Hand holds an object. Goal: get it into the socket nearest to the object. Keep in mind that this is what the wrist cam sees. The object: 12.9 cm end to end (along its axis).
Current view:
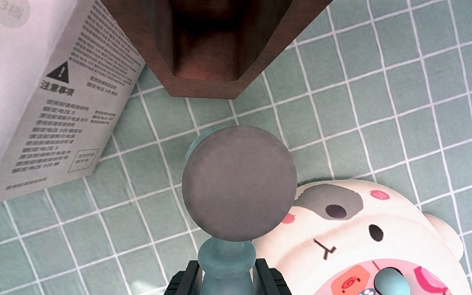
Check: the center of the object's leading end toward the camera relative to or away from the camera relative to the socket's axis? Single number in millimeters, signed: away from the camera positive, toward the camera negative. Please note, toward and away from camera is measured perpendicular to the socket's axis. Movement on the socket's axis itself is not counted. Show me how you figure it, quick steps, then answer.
Leading end at x=226, y=124, socket at x=210, y=52
Gap along the axis ≈ 29.7 mm
Pushed straight in, it lands at x=227, y=58
Its miss has a component of 4.9 px away from the camera
Scale that way ≈ 1.0 px/mm
Offset = 4.9 / 1.0 = 4.9 mm
=> 4.9
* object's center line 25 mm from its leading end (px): x=226, y=178
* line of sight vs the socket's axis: 67 degrees
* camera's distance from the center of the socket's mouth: 8.8 cm
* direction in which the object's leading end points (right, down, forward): [0.01, -1.00, -0.08]
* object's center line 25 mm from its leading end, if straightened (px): x=226, y=178
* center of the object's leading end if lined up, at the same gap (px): x=210, y=123
